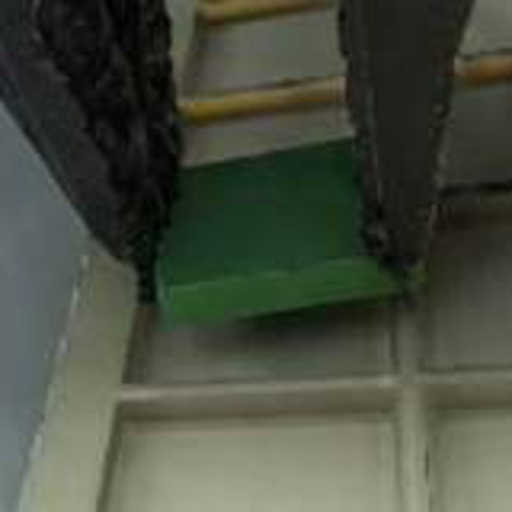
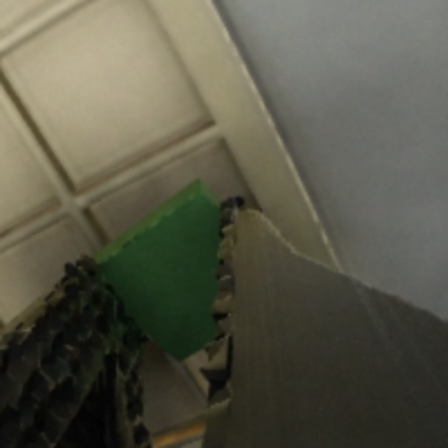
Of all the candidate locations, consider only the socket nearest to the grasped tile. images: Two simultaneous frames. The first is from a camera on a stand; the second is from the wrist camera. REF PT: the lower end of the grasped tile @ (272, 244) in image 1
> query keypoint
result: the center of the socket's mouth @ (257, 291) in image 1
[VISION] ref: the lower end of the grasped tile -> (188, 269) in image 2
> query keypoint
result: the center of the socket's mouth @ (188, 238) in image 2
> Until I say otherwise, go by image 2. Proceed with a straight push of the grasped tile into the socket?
No. Swing the grasped tile's rear end 5° to the near side, pivoting on its leading end. Turn it 12° clockwise, as seen from its rear end. Shift the grasped tile 4 mm to the near side. Then push it straight in.
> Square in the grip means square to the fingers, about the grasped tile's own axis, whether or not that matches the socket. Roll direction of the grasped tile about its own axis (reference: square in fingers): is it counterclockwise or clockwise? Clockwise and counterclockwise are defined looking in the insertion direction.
counterclockwise
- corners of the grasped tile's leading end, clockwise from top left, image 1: (147, 208), (366, 169), (425, 288), (165, 329)
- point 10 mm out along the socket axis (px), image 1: (241, 220)
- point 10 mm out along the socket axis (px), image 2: (188, 267)
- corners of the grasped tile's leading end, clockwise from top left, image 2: (82, 262), (199, 175), (291, 276), (179, 346)
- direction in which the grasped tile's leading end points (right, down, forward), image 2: [0.00, -0.56, 0.83]
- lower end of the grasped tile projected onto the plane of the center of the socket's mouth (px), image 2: (188, 259)
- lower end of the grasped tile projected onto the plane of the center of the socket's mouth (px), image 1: (277, 269)
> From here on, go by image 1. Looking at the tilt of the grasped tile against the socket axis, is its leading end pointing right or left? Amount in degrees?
3° left
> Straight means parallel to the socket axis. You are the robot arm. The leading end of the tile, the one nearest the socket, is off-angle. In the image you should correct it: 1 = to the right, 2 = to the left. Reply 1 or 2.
1
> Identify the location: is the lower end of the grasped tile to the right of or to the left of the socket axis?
right
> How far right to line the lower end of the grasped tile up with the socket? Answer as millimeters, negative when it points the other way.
-3
